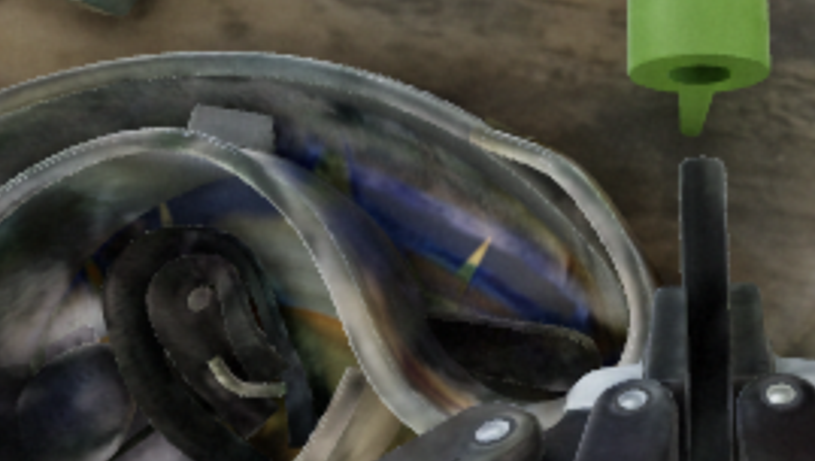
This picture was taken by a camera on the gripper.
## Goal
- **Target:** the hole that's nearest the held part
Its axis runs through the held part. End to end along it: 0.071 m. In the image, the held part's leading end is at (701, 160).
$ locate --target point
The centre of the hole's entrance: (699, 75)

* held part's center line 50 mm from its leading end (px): (708, 404)
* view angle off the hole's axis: 74°
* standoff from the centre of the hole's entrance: 18.6 mm
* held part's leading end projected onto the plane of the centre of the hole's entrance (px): (699, 78)
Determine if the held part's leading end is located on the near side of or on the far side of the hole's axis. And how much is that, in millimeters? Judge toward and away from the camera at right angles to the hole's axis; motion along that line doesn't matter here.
Can't tell exactly from this view: probably between 3.0 mm to the near side and 8.0 mm to the far side. I'd look again from closer, or from another side.
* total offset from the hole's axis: 2.7 mm
